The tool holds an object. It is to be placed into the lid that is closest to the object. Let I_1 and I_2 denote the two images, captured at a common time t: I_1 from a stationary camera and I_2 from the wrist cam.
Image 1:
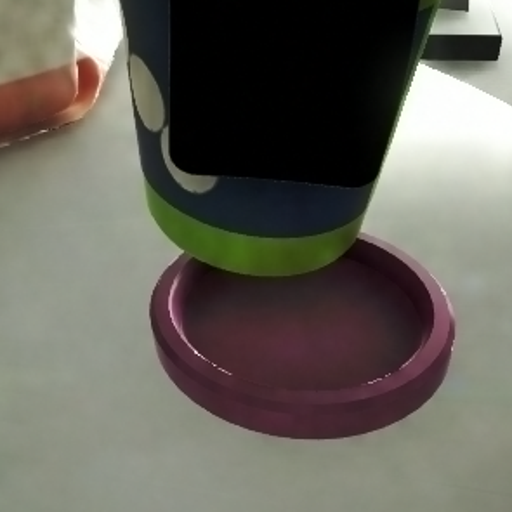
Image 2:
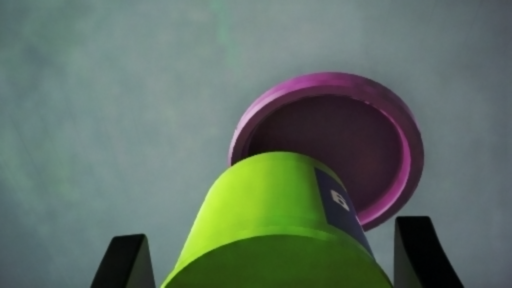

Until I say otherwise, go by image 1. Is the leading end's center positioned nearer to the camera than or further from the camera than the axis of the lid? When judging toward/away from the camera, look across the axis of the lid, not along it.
Further

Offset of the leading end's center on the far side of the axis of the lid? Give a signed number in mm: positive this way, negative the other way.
12

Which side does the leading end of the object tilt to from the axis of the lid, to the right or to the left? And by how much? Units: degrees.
7° left

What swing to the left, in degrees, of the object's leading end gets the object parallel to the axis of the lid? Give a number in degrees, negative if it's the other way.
-7

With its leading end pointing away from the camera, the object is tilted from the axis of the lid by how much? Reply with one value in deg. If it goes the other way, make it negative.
6

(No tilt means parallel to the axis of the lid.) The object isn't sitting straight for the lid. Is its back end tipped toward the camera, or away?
Toward
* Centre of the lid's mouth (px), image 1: [299, 295]
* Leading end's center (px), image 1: [253, 205]
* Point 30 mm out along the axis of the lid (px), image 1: [306, 109]
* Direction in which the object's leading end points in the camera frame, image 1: [-0.10, 0.70, 0.71]
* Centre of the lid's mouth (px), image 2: [323, 167]
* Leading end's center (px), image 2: [275, 214]
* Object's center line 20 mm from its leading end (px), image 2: [277, 258]
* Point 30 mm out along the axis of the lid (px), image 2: [321, 240]
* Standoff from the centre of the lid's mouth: 10 mm
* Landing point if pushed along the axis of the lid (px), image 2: [278, 193]
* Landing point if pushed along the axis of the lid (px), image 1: [254, 254]

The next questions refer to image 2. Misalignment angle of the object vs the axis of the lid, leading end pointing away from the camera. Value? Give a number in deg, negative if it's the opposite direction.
8

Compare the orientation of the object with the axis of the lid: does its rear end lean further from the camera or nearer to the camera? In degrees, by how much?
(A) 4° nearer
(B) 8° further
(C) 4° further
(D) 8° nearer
D

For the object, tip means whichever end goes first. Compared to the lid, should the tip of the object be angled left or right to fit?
Right.

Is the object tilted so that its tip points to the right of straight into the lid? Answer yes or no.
no
